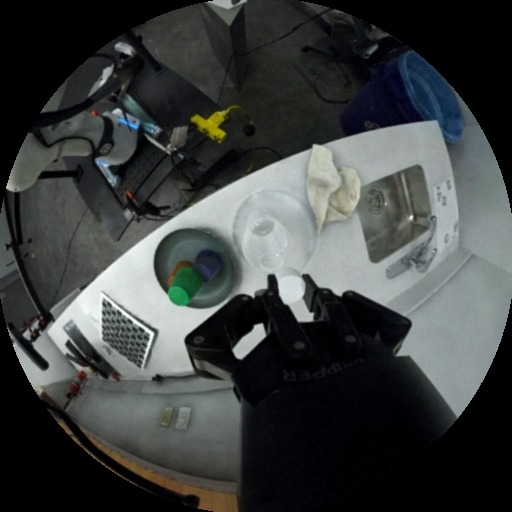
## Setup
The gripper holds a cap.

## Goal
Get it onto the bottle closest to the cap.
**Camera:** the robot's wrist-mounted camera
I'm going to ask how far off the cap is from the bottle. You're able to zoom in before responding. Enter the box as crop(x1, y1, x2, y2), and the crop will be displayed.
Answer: crop(230, 240, 330, 340)
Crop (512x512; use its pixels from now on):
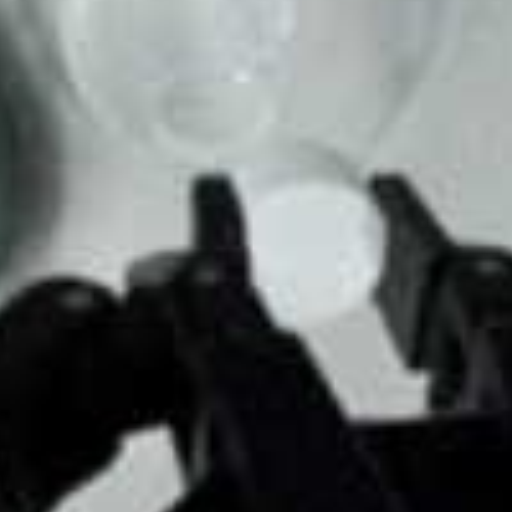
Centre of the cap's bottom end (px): x=292, y=209
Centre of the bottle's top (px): x=207, y=92
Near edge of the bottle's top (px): x=185, y=25
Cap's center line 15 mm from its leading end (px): x=306, y=249
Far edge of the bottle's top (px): x=228, y=155
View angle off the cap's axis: 30°
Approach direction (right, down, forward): [-0.01, -0.33, 0.94]
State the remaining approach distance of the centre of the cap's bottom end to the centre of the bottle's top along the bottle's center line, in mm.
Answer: Hard to tell from this far: roughly 33 to 54 mm. A closer look would settle it.
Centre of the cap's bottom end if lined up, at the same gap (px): x=225, y=164
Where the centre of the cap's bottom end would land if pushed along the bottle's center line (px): x=263, y=131
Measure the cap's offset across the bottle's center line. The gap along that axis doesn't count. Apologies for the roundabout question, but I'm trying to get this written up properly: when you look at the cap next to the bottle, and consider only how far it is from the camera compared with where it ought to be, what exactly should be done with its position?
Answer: Move it closer to the camera
